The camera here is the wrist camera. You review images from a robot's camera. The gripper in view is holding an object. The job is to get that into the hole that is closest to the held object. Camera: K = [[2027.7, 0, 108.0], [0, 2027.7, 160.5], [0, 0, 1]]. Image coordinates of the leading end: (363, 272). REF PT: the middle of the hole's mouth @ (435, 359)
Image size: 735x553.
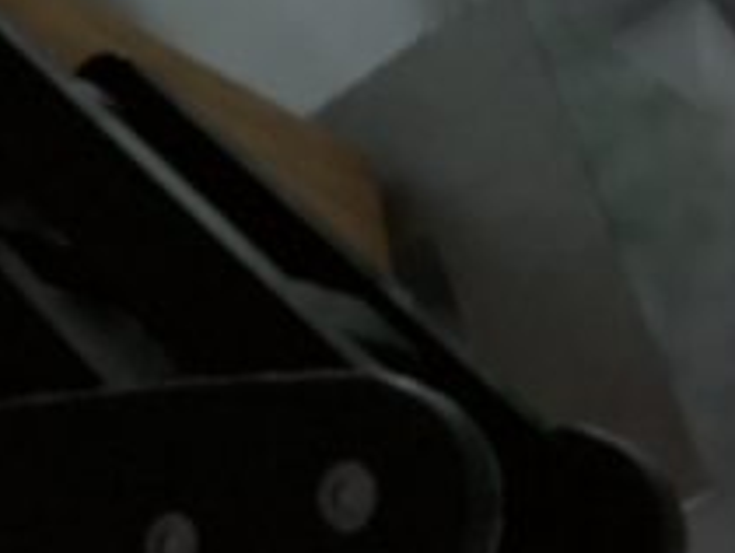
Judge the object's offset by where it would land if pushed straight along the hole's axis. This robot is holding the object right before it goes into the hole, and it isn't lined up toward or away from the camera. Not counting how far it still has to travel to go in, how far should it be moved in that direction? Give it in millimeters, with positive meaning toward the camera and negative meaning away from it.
+11.7 mm

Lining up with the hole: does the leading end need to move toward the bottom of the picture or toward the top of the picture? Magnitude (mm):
4.5 mm down

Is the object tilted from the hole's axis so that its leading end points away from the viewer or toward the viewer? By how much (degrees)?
1° away

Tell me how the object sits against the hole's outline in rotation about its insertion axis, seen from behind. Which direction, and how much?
Clockwise, 8 degrees

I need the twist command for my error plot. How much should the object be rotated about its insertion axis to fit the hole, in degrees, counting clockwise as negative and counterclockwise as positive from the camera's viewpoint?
8°

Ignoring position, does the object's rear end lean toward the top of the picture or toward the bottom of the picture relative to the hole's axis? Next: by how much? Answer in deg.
1° down

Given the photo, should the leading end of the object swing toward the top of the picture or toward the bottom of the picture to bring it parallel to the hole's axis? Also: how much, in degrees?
1° down

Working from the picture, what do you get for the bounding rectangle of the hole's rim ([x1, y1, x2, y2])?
[369, 231, 508, 495]

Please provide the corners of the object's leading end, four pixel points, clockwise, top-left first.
(318, 180), (373, 152), (412, 372), (352, 396)

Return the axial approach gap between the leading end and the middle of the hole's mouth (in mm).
1.2

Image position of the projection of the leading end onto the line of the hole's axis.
(428, 355)
